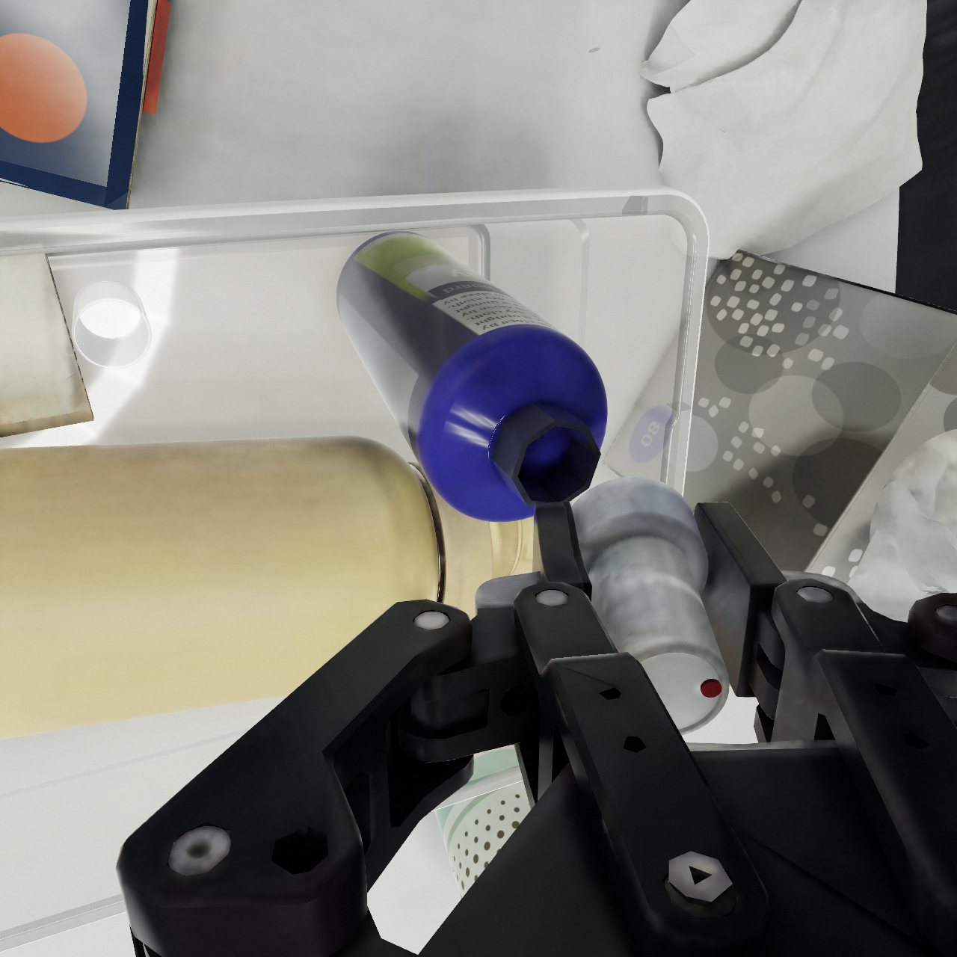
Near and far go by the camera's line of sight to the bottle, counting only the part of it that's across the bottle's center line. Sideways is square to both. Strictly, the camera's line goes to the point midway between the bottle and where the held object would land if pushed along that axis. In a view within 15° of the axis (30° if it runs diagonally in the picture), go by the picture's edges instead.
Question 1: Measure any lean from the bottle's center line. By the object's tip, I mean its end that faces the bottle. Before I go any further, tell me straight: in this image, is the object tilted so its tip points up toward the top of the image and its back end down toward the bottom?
Yes
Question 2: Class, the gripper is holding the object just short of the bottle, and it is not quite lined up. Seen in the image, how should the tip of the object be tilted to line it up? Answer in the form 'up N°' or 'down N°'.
down 16°
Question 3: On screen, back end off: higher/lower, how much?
Lower, 16°
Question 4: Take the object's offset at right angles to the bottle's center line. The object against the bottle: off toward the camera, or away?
away
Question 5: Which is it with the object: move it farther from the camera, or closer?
Move it closer to the camera, 5.4 mm.
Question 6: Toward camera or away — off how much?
5.4 mm away from the camera.
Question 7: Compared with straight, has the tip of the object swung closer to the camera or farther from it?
farther
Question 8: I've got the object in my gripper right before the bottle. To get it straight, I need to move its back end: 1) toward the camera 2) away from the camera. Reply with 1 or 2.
2
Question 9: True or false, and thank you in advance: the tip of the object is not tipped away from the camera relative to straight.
False
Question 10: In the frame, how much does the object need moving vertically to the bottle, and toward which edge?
1.7 mm, toward the top edge
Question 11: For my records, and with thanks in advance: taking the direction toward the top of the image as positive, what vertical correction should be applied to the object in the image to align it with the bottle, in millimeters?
+1.7 mm
